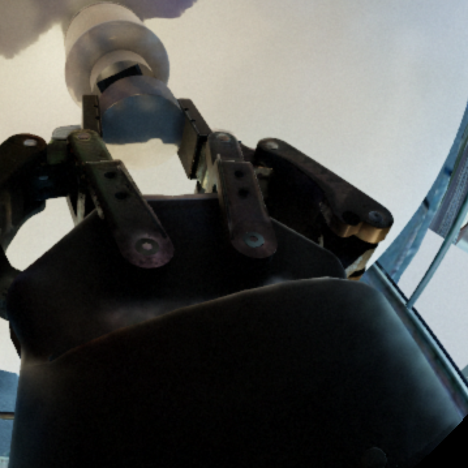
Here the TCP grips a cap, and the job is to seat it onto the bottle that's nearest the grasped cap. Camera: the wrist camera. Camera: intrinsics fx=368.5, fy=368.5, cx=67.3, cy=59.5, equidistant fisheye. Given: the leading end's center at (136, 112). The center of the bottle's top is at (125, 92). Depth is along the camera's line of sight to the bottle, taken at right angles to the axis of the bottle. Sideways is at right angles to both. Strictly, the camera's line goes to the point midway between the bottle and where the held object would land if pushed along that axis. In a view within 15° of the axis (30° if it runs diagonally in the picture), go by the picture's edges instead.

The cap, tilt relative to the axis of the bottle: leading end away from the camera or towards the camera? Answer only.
towards

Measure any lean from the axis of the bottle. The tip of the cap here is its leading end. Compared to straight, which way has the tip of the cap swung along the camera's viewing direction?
Toward the camera

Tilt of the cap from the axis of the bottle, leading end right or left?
right

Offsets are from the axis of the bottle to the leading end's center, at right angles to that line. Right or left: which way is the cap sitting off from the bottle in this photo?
right

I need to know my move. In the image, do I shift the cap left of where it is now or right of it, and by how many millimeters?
Left of it, 1.0 mm

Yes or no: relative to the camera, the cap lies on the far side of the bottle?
Yes

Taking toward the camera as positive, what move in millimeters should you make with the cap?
10.2 mm

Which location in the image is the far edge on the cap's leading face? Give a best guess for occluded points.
(148, 142)

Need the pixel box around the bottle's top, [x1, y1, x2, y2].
[92, 60, 158, 121]

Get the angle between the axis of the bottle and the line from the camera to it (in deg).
25 deg

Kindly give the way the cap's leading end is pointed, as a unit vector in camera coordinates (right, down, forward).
[0.04, -0.38, 0.92]

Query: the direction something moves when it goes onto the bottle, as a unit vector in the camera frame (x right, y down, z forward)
[-0.01, -0.31, 0.95]

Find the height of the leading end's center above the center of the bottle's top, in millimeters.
3.2 mm

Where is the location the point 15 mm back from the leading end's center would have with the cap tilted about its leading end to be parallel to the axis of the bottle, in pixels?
(142, 127)

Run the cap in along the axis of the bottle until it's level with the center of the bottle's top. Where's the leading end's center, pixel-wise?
(135, 109)

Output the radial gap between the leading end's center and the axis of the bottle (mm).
10.2 mm
